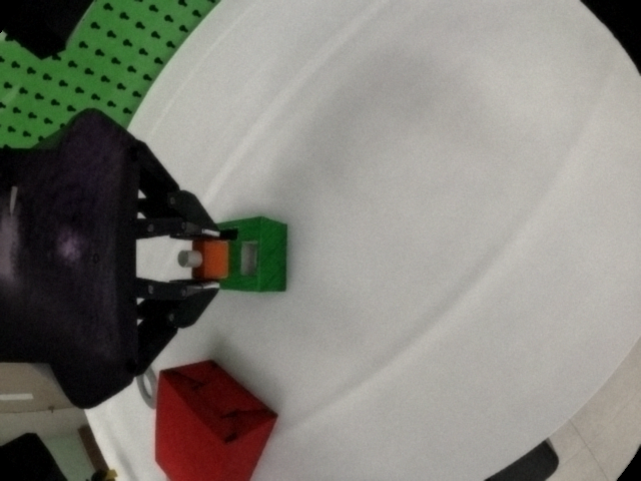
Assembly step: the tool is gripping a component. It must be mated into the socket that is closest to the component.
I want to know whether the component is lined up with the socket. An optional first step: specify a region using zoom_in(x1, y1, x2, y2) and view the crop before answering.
zoom_in(140, 180, 260, 300)
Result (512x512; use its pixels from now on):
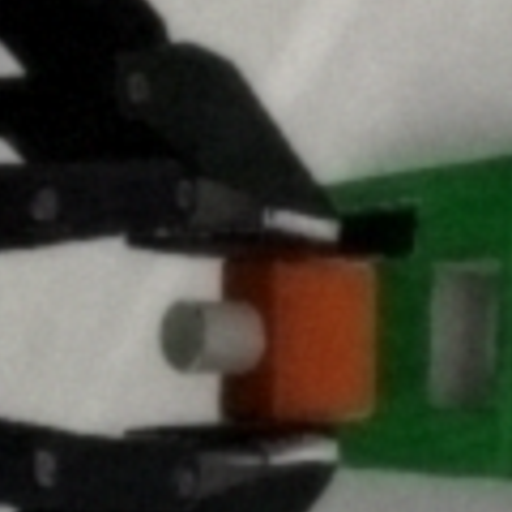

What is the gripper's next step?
Tilt the component's rear end 3.1 degrees up in the image and 7.7 degrees away from the camera, pivoting on its leading end. Shift the component 3.0 mm up in the image. Then guide it straight in.

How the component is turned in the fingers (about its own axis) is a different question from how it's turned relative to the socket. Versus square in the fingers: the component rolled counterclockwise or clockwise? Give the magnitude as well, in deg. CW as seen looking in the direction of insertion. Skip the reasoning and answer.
0.2 degrees clockwise

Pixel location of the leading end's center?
[350, 340]

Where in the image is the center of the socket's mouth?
[460, 334]

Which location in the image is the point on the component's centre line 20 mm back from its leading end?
[262, 338]

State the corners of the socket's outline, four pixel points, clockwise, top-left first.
[430, 262], [497, 256], [492, 410], [425, 408]

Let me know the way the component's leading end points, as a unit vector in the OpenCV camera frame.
[0.34, 0.07, 0.94]

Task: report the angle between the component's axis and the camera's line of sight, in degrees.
41.4

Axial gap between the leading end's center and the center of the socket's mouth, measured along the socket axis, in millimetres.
26.2 mm

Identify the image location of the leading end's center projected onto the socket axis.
[350, 320]

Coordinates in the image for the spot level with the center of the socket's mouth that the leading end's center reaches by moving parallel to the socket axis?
[459, 351]

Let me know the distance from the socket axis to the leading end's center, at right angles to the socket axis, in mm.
3.0
